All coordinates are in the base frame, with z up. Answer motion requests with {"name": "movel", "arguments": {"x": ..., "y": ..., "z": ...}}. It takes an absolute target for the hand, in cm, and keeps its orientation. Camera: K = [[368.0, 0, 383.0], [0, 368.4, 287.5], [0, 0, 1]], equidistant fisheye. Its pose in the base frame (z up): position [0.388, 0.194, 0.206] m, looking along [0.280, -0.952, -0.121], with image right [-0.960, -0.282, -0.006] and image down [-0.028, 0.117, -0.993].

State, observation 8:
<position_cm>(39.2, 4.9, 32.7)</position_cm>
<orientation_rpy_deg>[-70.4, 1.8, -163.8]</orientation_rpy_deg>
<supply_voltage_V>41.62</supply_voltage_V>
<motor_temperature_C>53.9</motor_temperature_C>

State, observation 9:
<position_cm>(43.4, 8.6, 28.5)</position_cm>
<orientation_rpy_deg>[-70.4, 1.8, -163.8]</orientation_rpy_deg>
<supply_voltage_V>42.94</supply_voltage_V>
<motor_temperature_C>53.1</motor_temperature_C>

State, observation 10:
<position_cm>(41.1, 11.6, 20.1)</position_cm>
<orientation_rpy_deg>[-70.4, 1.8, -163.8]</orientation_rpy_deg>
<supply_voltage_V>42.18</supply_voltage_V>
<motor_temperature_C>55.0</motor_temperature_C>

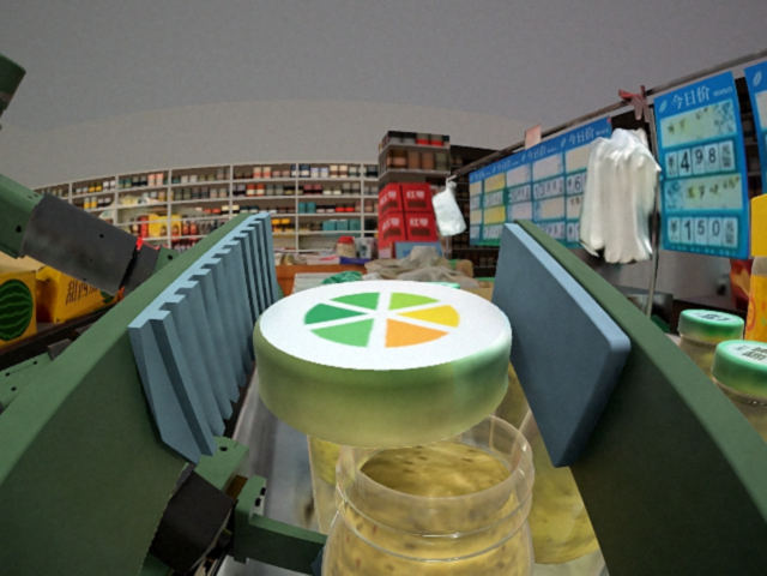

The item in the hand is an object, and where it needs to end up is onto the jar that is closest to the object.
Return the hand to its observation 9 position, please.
{"name": "movel", "arguments": {"x": 43.4, "y": 8.6, "z": 28.5}}
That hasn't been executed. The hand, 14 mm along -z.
{"name": "movel", "arguments": {"x": 41.1, "y": 11.6, "z": 18.7}}
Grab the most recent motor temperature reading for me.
55.0 C
